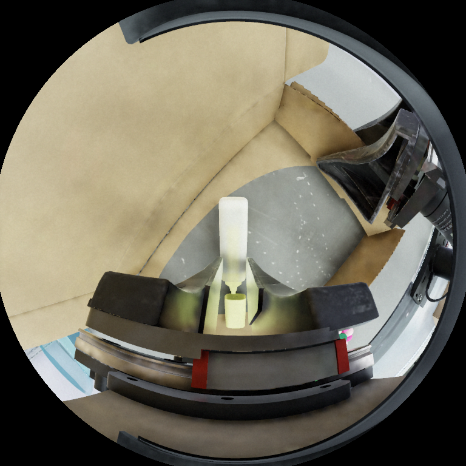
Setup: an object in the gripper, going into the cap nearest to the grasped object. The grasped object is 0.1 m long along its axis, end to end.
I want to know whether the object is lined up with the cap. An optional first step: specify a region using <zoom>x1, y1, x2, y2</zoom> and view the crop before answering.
<zoom>180, 250, 280, 350</zoom>
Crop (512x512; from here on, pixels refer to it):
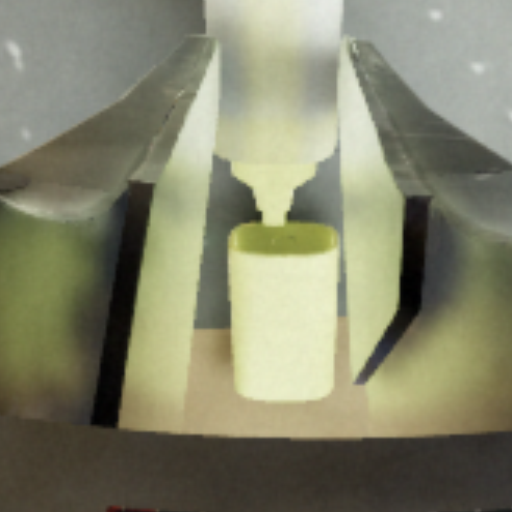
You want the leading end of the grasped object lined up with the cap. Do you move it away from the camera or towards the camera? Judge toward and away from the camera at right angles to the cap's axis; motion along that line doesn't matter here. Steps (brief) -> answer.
Leading end at [273, 223], cap at [283, 238]
Gap along the axis ≈ 7.1 mm
Pushed straight in, it lands at [273, 252]
Its miss has a component of 13.5 px towards the camera
Scale that way ≈ 2.27 px/mm
Offset = 13.5 / 2.27 = 5.9 mm
So: Away
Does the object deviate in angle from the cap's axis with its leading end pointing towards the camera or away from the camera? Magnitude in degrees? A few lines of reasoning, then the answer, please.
If it were straight, the object would be seen about 62° from end-on
It's seen about 46° from end-on
Its back end leans 62 - 46 = 16° towards the camera, so its leading end points away from the camera
So: Away, 16 deg
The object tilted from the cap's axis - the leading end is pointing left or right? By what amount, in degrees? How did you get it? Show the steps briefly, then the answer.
Leading end at [273, 223]
30 mm back along its center line: [273, 109]
If it were straight, that would be at [272, 89]
The difference has a component of 1.3 px right
At about 5.25 px/mm, that's 1.3 / 5.25 = 0.2 mm
Its back end leans asin(0.2 / 30) = 0° that way
So: 0 deg
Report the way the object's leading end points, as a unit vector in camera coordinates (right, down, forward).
[0.00, 0.92, 0.40]
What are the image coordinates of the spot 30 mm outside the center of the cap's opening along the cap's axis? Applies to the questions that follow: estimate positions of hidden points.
[283, 111]
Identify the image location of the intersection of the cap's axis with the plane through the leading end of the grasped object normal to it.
[283, 210]
